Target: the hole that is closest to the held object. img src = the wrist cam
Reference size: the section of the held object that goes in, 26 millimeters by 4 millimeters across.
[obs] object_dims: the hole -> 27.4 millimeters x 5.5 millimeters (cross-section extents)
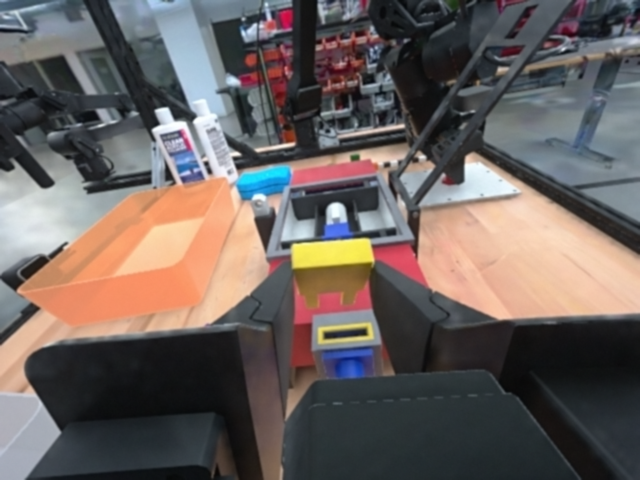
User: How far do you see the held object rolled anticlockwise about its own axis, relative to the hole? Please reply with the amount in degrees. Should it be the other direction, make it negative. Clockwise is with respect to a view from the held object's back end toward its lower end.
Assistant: 3

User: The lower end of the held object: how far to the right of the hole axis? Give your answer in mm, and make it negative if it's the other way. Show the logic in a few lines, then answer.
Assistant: Lower end at (329, 305), hole at (345, 333)
Gap along the axis ≈ 28.7 mm
Pushed straight in, it lands at (336, 336)
Its miss has a component of 9.5 px to the left
Scale that way ≈ 1.6 px/mm
Offset = 9.5 / 1.6 = 5.9 mm
=> -5.9

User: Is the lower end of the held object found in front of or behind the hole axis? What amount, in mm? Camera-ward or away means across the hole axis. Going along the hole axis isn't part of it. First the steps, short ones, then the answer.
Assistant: Lower end at (329, 305), hole at (345, 333)
Gap along the axis ≈ 28.7 mm
Pushed straight in, it lands at (336, 336)
Its miss has a component of 1.8 px toward the viewer
Scale that way ≈ 1.38 px/mm
Offset = 1.8 / 1.38 = 1.3 mm
=> in front, 1.3 mm

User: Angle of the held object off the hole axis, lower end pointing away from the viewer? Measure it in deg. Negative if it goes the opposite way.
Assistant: 24

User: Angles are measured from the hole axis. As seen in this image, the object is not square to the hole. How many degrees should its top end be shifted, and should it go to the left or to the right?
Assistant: 5 degrees, to the left

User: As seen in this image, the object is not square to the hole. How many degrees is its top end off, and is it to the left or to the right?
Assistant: 5 degrees, to the right
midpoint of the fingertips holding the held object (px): (331, 272)
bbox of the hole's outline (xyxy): [322, 326, 368, 339]
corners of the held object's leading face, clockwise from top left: (307, 305), (351, 301), (351, 305), (308, 309)
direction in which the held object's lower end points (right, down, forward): [0.02, 0.53, 0.85]
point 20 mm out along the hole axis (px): (341, 312)
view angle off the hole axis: 36°
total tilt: 25°
